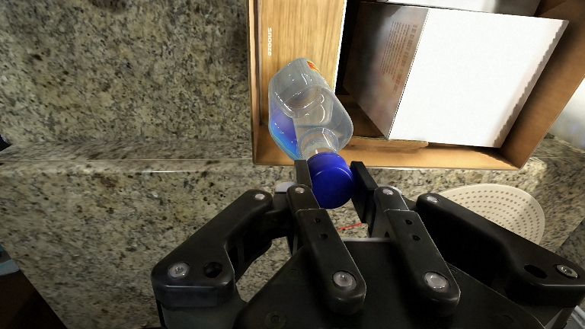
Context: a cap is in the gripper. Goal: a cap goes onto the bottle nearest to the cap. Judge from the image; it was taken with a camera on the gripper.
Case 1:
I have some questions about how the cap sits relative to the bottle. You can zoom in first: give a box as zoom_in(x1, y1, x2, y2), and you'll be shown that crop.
zoom_in(290, 120, 390, 220)
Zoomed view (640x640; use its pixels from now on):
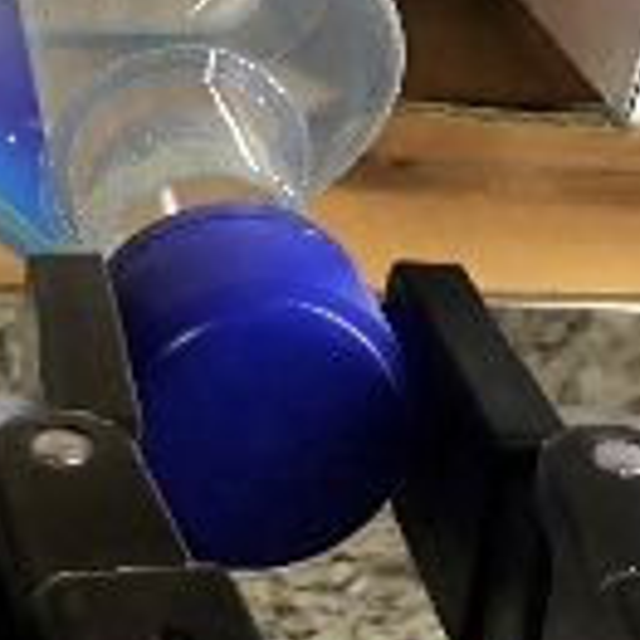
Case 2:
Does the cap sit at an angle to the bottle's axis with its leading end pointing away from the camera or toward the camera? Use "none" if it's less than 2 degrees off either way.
away
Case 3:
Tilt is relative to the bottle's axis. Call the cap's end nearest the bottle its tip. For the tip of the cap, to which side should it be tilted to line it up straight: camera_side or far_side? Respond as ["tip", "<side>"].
["tip", "camera_side"]
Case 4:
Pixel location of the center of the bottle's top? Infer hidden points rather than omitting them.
(203, 264)
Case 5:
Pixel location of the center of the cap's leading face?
(223, 339)
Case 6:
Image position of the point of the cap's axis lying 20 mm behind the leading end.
(257, 434)
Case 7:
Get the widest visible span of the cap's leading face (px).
301 px
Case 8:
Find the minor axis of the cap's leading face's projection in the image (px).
265 px
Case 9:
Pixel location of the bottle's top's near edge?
(173, 168)
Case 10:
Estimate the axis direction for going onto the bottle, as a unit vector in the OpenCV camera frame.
[-0.08, -0.54, 0.84]
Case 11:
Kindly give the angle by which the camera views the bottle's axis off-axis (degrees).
34 degrees
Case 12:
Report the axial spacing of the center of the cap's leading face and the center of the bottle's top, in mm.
14 mm
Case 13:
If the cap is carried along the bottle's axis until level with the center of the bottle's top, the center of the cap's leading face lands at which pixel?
(199, 265)
